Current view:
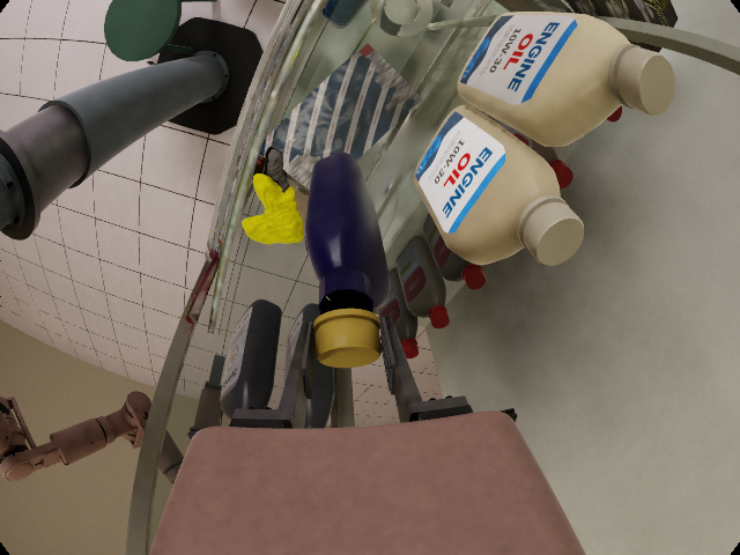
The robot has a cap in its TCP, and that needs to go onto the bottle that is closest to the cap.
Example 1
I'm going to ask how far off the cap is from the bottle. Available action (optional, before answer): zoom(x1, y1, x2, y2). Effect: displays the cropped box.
zoom(290, 260, 410, 380)
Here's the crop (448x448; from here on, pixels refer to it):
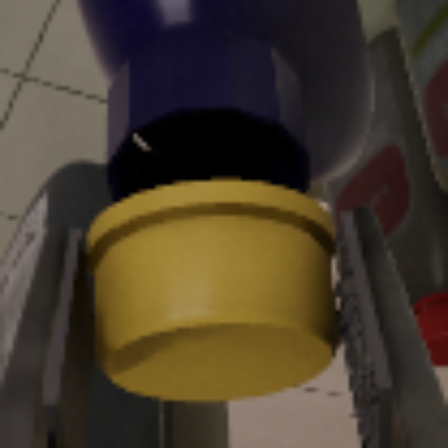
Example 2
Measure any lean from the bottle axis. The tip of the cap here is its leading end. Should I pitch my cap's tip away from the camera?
Yes.
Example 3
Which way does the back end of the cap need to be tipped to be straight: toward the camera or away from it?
The back end needs to be tipped toward the camera.
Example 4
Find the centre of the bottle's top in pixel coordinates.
(208, 179)
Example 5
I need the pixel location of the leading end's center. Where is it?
(210, 240)
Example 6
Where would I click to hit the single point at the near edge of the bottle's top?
(204, 105)
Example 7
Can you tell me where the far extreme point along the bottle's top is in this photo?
(212, 243)
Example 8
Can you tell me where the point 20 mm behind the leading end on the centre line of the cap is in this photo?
(217, 341)
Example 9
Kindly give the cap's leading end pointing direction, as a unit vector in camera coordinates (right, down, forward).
[-0.09, -0.82, 0.56]
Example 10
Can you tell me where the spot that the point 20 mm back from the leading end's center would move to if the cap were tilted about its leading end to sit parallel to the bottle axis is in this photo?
(216, 328)
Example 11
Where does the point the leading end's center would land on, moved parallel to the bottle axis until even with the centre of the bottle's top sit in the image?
(207, 179)
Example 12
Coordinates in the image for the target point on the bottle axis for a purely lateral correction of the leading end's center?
(212, 239)
